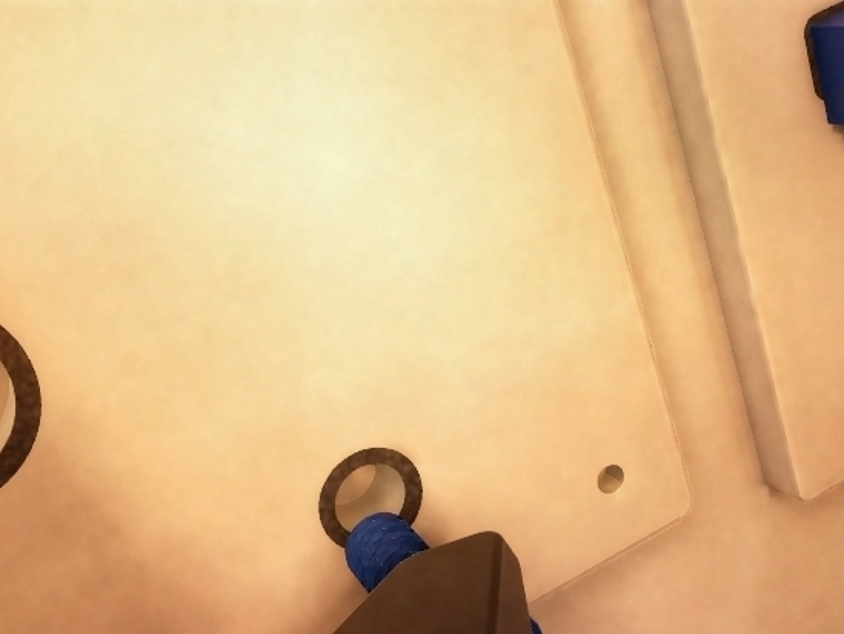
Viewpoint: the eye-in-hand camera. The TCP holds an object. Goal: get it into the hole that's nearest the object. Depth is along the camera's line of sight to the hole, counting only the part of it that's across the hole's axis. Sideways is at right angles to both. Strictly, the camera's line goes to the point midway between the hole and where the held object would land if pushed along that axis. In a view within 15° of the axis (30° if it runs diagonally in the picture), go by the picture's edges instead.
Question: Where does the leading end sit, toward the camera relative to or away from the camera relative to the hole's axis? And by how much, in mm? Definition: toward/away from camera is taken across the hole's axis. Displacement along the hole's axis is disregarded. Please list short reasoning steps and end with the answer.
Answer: Leading end at (377, 544), hole at (371, 500)
Gap along the axis ≈ 2.3 mm
Pushed straight in, it lands at (370, 536)
Its miss has a component of 24.9 px away from the camera
Scale that way ≈ 7.5 px/mm
Offset = 24.9 / 7.5 = 3.3 mm
Answer: 3.3 mm away

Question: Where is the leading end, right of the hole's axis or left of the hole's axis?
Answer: left
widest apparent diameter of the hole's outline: 78 px
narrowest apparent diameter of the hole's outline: 67 px
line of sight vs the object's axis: 33°
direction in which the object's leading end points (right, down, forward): [-0.35, -0.29, 0.89]
